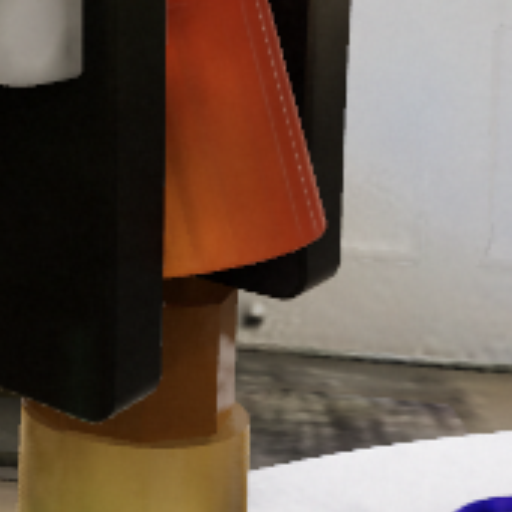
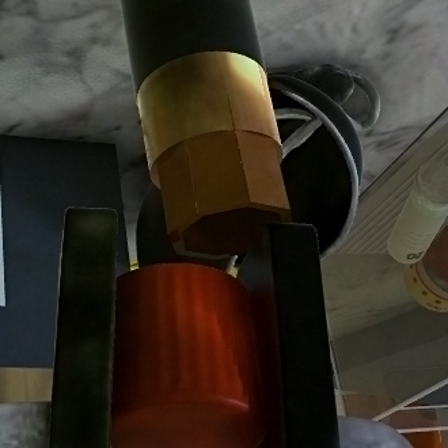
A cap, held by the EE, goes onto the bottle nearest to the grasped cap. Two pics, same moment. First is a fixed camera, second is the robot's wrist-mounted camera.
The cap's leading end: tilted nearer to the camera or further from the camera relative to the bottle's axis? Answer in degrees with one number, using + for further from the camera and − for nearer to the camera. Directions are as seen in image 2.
10.7

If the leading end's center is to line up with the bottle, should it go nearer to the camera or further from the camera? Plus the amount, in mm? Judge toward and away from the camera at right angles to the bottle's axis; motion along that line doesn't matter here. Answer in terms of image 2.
7.9 mm nearer

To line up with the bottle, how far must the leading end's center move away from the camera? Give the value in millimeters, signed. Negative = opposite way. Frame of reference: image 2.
-7.9
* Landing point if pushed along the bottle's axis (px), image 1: (177, 321)
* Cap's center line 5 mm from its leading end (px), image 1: (170, 185)
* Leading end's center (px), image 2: (173, 304)

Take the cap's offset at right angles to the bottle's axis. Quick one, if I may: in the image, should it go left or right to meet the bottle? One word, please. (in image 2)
right

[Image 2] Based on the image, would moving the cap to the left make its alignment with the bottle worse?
Yes
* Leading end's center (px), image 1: (180, 244)
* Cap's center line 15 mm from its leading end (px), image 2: (180, 398)

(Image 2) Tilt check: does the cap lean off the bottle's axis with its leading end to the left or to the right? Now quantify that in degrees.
3.5 degrees right

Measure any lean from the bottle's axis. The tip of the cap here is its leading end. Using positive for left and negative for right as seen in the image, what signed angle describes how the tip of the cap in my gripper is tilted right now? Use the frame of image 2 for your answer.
-3.5°
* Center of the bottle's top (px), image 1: (131, 282)
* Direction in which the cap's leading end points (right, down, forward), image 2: [-0.03, -0.76, 0.65]
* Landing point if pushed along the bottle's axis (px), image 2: (167, 264)
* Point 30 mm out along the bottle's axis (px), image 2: (272, 444)
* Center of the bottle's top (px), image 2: (230, 232)
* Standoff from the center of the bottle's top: 6.4 mm

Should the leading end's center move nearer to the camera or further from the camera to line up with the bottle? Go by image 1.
Further

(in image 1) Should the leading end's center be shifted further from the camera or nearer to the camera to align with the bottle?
Further
